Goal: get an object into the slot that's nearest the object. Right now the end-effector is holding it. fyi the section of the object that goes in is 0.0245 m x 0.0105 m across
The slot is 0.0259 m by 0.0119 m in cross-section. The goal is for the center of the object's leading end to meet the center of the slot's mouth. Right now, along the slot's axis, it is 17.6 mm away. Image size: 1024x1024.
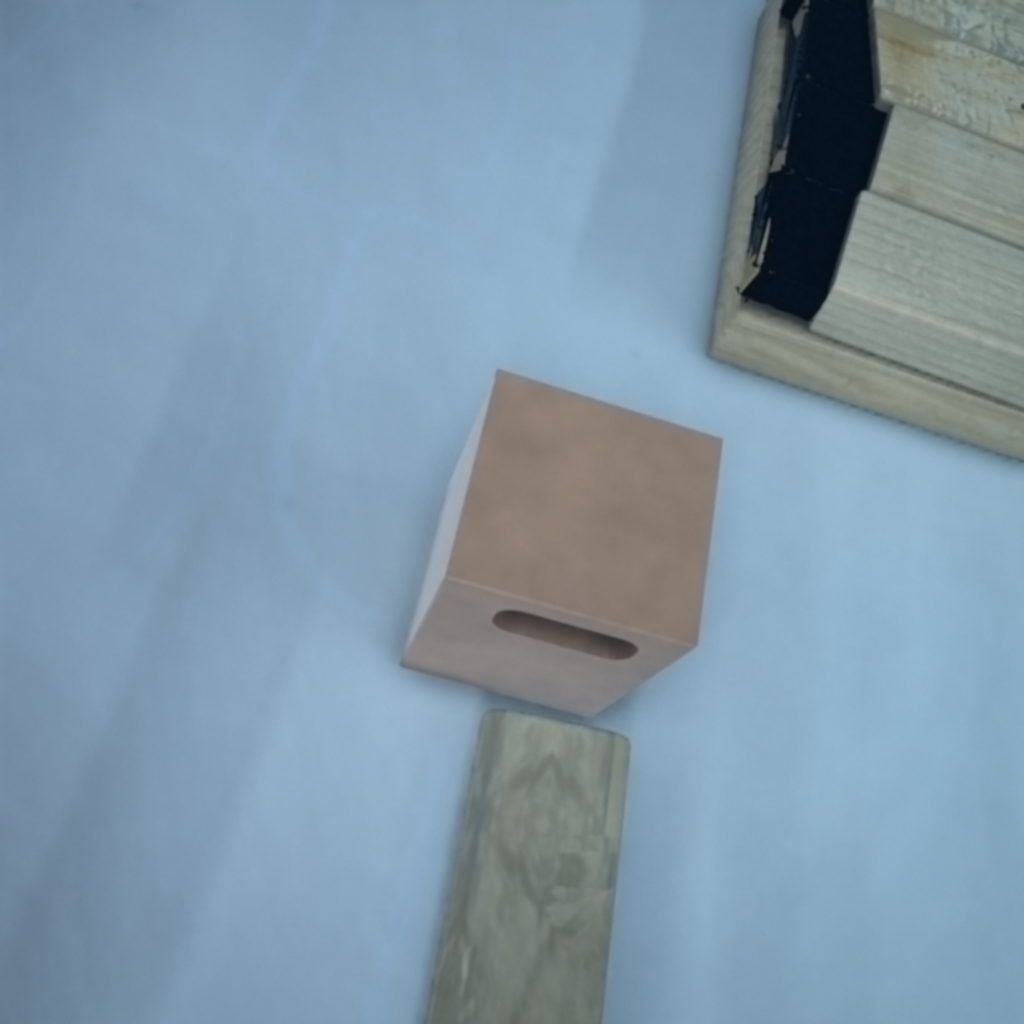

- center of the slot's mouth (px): [564, 635]
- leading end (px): [556, 727]
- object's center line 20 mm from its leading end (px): [537, 854]
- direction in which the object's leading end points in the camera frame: [0.17, -0.85, 0.50]
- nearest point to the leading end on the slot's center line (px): [546, 734]
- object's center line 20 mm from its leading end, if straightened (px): [532, 854]
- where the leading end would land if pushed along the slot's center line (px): [574, 626]

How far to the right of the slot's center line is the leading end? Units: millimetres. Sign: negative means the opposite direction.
1.4

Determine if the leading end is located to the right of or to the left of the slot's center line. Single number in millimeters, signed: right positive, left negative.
1.4

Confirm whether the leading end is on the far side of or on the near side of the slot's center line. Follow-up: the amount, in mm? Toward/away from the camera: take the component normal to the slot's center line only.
5.6 mm to the near side

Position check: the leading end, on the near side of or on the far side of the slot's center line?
near side

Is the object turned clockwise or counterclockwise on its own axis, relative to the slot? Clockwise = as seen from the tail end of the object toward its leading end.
counterclockwise

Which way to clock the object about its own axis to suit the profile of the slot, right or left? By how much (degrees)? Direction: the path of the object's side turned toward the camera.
6 deg right

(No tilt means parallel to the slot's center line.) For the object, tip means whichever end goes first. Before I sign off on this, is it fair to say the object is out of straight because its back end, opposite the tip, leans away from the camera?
No

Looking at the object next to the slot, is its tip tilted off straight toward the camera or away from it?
Its tip is tilted off away from the camera.

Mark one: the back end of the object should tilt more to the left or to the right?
left

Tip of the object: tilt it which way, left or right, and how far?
2° to the right
